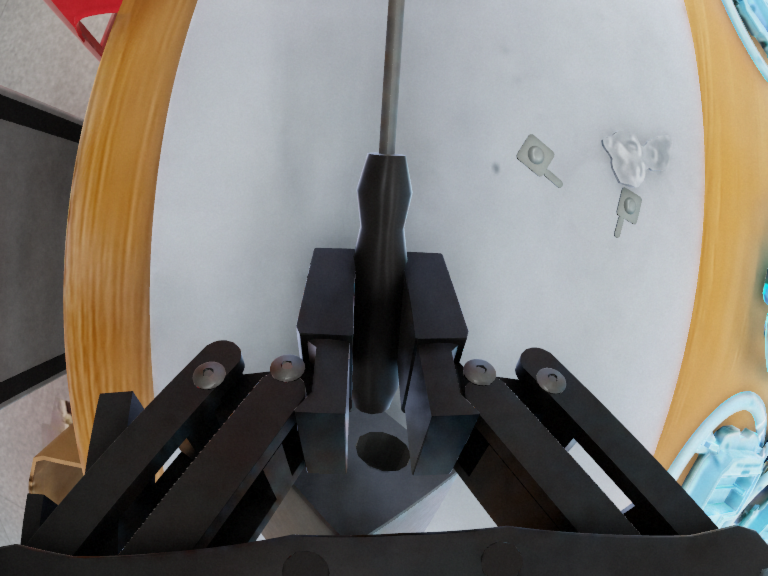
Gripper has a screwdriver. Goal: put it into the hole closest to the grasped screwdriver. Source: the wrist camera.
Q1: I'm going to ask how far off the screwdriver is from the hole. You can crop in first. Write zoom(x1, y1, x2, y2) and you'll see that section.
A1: zoom(220, 200, 520, 500)
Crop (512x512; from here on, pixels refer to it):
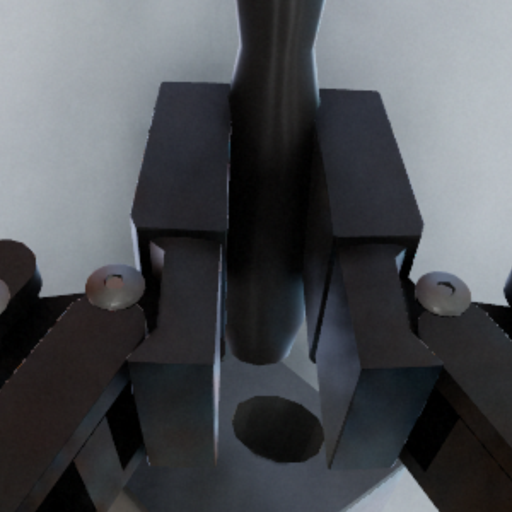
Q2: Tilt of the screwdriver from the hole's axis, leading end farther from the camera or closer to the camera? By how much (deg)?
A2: Farther, 7°
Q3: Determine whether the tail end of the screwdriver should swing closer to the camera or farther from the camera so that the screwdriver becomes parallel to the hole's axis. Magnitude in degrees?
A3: Farther, 7°
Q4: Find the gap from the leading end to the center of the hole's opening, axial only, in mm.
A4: 11.0 mm
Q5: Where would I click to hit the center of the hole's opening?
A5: [278, 427]
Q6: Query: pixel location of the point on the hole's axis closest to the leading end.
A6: [301, 365]
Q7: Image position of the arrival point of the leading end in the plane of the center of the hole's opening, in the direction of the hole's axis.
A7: [239, 412]
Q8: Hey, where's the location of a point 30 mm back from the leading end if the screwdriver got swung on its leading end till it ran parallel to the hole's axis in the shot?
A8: [328, 123]
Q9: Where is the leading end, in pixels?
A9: [259, 349]
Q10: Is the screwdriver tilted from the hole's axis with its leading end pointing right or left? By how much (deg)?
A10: Right, 10°
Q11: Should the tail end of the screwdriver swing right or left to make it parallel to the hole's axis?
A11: Right
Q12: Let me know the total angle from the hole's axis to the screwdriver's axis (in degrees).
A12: 12°
